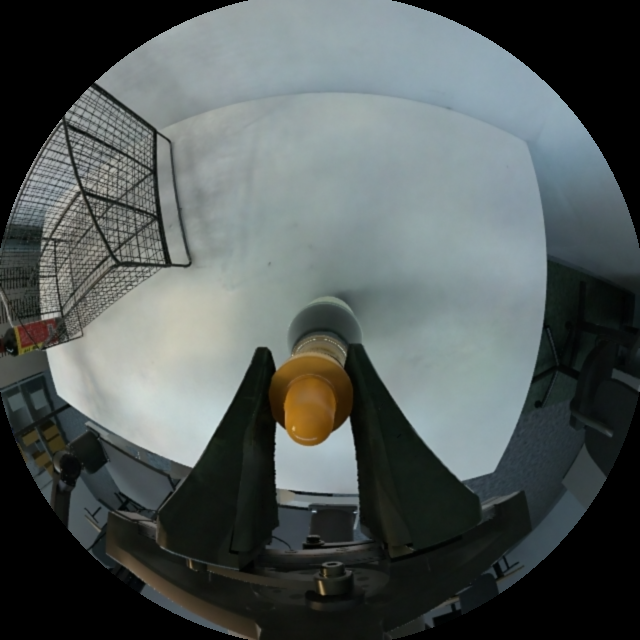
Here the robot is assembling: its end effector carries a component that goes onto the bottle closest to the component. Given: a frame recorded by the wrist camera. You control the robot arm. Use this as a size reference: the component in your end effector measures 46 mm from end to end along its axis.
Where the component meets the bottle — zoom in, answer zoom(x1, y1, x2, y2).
zoom(220, 310, 420, 510)
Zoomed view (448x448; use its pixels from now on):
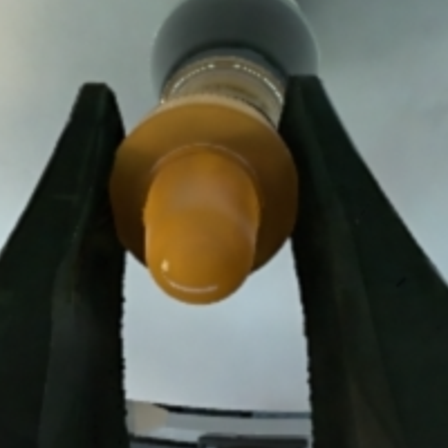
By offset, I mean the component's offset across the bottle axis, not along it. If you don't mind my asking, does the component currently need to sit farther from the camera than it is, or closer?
closer
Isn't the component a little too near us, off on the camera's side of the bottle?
No
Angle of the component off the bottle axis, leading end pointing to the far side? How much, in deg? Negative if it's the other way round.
14
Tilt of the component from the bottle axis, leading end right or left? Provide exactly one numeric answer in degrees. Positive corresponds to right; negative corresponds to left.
-2
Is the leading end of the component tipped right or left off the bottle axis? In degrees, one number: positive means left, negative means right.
2
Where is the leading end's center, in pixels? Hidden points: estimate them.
x=204, y=172
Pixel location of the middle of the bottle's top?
x=218, y=155
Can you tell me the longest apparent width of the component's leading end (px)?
164 px
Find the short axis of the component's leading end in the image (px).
157 px
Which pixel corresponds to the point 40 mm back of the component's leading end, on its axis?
x=199, y=250
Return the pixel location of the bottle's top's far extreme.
x=206, y=209
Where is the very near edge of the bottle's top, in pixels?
x=231, y=95
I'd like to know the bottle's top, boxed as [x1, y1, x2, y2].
[154, 93, 283, 210]
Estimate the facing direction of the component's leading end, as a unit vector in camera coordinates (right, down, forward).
[-0.02, 0.08, 1.00]
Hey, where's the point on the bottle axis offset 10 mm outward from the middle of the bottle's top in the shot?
x=214, y=178
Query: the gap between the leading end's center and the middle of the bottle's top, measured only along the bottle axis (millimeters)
5.0 mm
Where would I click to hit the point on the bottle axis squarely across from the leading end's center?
x=216, y=166
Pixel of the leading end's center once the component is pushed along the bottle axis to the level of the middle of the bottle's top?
x=207, y=161
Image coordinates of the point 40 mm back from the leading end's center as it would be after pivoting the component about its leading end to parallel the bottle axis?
x=170, y=315
